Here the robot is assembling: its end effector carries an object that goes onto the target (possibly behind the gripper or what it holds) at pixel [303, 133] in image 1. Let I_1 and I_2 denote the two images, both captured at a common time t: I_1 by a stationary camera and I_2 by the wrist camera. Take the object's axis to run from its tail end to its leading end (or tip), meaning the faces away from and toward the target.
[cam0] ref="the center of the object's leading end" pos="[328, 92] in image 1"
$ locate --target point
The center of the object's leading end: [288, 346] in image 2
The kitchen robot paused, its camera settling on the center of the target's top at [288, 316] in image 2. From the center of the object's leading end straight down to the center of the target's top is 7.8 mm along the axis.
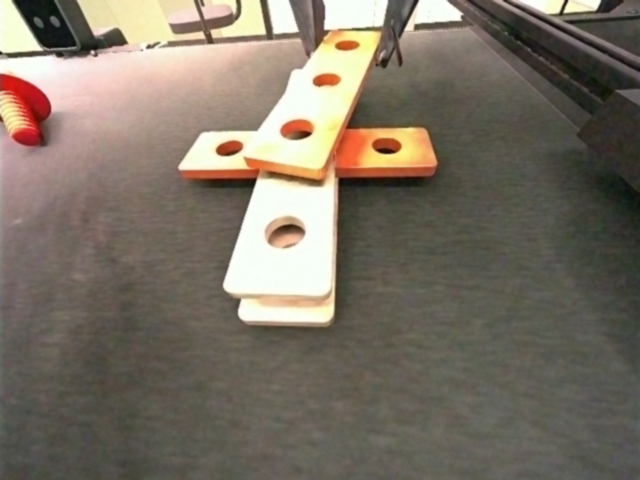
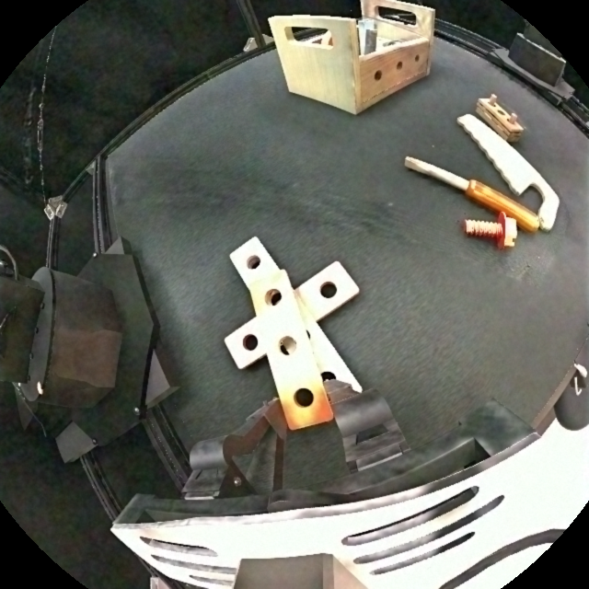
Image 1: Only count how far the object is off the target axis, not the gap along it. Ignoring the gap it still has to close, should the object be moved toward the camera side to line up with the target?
Yes
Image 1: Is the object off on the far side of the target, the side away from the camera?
Yes
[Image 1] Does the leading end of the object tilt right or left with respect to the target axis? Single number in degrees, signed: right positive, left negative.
1
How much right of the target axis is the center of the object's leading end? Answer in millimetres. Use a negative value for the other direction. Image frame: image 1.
12.4
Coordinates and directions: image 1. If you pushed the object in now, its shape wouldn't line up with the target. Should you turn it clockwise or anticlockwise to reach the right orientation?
Turn it anticlockwise.
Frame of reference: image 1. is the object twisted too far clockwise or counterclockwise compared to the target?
clockwise
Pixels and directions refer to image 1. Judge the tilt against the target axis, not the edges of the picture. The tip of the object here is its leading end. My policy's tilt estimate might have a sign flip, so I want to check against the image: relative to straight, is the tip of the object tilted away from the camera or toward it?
The tip is tilted away from the camera.
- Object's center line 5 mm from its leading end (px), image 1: [327, 79]
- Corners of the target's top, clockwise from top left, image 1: [292, 69], [338, 66], [332, 296], [218, 293]
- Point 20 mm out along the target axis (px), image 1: [296, 80]
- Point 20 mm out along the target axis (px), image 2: [281, 311]
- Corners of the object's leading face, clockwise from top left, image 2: [250, 285], [286, 270], [335, 417], [291, 429]
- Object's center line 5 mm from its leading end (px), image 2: [286, 346]
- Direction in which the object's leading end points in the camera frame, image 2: [0.24, 0.32, 0.92]
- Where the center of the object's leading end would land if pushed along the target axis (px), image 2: [291, 347]
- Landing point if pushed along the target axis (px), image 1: [328, 109]
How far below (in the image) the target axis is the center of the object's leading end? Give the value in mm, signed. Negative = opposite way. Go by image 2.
22.4
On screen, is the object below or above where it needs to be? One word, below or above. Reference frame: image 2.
below
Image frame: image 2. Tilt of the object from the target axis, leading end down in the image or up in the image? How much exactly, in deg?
4 deg down
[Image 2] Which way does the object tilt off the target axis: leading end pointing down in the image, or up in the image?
Down
